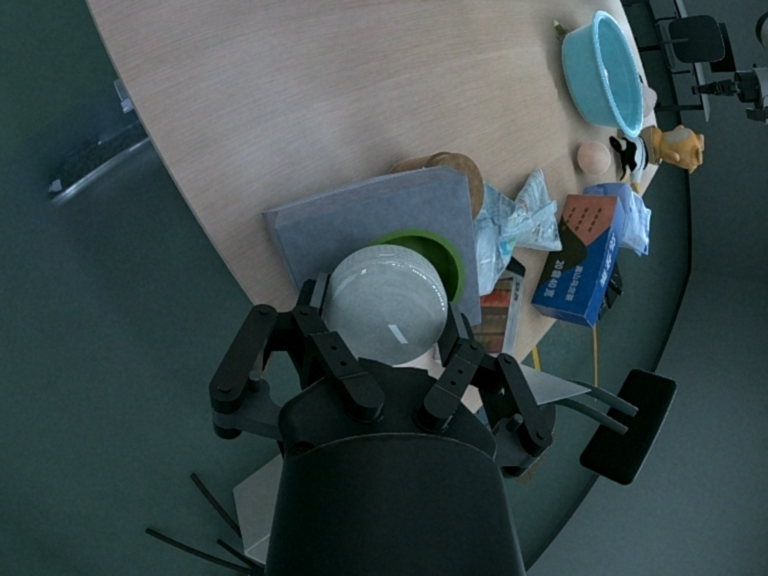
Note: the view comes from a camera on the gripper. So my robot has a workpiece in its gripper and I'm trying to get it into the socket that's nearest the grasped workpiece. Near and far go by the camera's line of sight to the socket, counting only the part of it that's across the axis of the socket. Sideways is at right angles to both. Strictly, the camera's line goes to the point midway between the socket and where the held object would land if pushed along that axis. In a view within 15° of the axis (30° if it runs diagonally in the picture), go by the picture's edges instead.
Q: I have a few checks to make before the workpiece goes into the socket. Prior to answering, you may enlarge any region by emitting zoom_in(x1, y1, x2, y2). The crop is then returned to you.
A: zoom_in(190, 110, 460, 380)
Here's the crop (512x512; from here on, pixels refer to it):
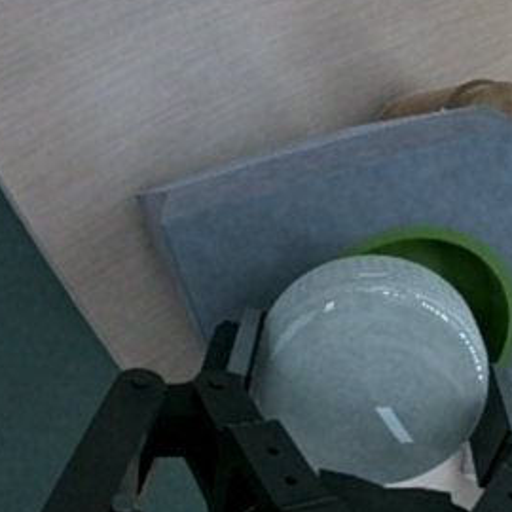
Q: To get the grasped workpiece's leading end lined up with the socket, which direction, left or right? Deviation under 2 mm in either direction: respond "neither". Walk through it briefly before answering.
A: Leading end at x=369, y=359, socket at x=410, y=337
Gap along the axis ≈ 19.9 mm
Pushed straight in, it lands at x=357, y=329
Its miss has a component of 44.3 px left
Scale that way ≈ 2.9 px/mm
Offset = 44.3 / 2.9 = 15.3 mm
So: right
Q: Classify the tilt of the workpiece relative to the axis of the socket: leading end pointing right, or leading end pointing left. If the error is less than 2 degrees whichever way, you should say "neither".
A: right
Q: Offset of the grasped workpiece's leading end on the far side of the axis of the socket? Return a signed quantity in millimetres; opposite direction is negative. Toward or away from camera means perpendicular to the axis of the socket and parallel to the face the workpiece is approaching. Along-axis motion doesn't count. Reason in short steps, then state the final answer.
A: Leading end at x=369, y=359, socket at x=410, y=337
Gap along the axis ≈ 19.9 mm
Pushed straight in, it lands at x=357, y=329
Its miss has a component of 30.2 px toward the camera
Scale that way ≈ 2.47 px/mm
Offset = 30.2 / 2.47 = 12.2 mm
So: -12.2
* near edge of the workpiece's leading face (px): x=324, y=263
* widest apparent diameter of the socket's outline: 211 px
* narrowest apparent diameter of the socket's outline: 177 px
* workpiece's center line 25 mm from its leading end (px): x=372, y=401
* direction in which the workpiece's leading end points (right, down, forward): [-0.03, -0.45, 0.89]
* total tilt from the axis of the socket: 10 degrees
